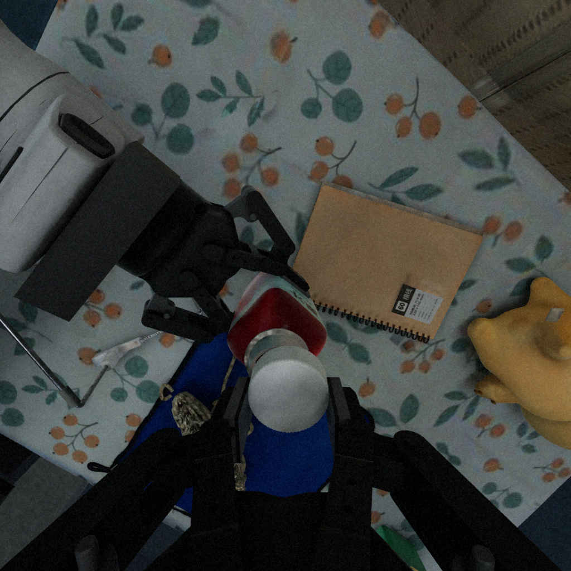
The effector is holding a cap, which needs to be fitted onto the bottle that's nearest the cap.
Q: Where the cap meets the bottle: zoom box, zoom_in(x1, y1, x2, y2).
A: zoom_in(200, 310, 360, 470)
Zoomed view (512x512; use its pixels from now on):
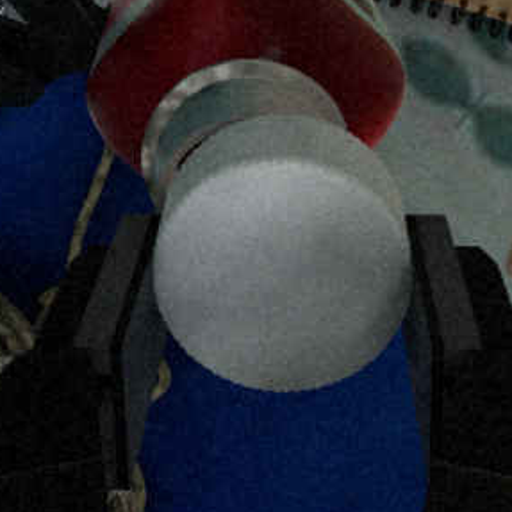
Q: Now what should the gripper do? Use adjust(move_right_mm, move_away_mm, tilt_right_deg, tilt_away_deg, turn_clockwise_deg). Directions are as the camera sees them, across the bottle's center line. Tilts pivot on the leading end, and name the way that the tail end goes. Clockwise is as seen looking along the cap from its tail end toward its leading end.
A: adjust(-6.1, -0.1, 3, 2, 0)
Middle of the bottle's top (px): (247, 203)
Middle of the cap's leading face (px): (283, 225)
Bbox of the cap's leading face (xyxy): [164, 113, 404, 332]
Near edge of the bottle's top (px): (243, 116)
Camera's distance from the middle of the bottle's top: 18.1 cm
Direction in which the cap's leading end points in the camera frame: [0.03, -0.21, 0.98]
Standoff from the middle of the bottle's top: 7.7 mm
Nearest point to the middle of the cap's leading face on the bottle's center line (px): (247, 226)
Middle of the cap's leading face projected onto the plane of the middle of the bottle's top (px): (282, 202)
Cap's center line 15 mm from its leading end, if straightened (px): (287, 277)
